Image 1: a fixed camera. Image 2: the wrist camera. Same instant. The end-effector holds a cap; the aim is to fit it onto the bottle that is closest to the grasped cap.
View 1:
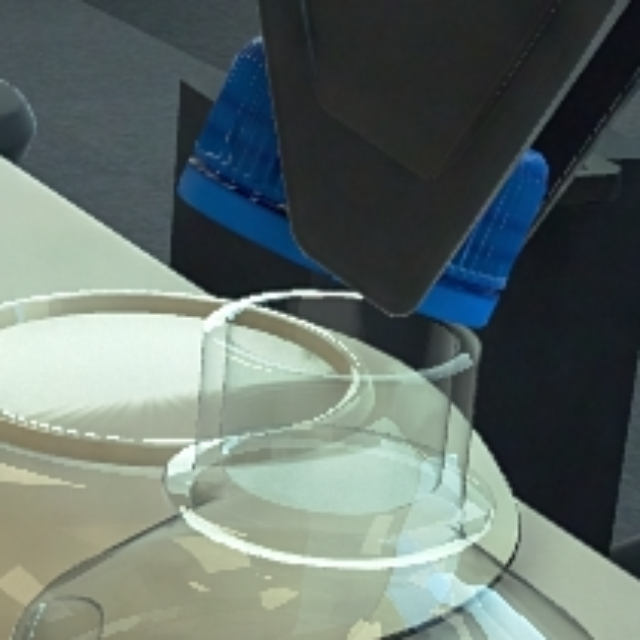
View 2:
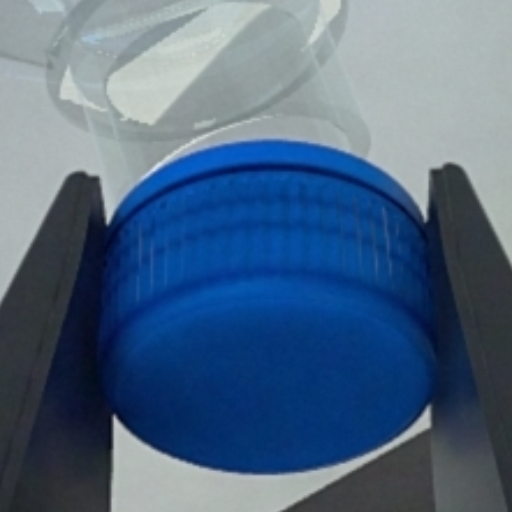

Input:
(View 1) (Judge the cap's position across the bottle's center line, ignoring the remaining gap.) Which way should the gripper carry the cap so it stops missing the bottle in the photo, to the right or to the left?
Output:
It should carry it to the right.

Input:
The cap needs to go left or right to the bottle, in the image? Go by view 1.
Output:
Right

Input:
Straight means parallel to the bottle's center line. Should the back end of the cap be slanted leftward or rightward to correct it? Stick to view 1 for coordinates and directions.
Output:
It should be slanted leftward.

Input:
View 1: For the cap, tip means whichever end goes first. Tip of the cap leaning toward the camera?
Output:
Yes
